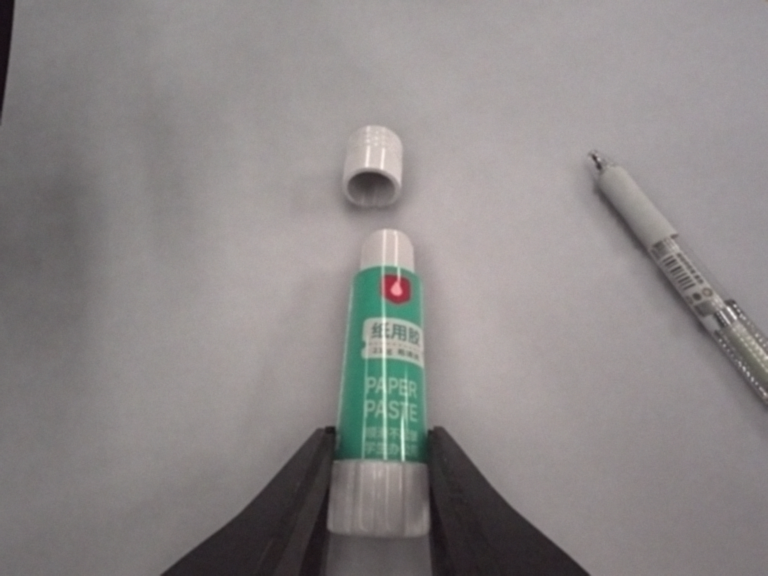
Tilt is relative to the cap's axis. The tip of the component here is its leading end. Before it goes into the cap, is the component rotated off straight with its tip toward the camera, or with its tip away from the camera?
It's rotated with its tip away from the camera.

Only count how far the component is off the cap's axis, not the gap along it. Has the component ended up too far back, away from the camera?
No

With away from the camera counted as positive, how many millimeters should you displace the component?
3 mm

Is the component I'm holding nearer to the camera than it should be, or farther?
It's nearer than it should be.

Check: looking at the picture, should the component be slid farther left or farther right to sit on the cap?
Farther left
